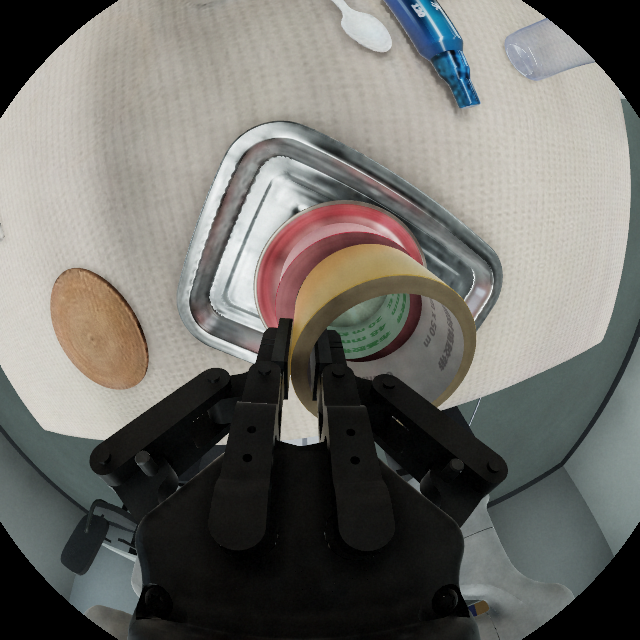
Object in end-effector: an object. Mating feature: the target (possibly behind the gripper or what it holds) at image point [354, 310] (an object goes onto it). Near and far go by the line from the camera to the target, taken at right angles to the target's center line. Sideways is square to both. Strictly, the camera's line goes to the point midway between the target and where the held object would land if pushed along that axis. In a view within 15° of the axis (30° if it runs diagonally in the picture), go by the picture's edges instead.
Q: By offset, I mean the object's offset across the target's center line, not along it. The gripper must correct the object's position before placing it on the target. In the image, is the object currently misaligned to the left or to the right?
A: To the right
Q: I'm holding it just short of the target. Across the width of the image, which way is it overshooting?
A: To the right.
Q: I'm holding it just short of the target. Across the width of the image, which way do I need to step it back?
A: To the left.
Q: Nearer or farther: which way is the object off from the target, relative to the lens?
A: Farther
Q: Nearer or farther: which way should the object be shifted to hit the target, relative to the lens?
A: Nearer
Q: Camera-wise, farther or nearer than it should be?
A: Farther
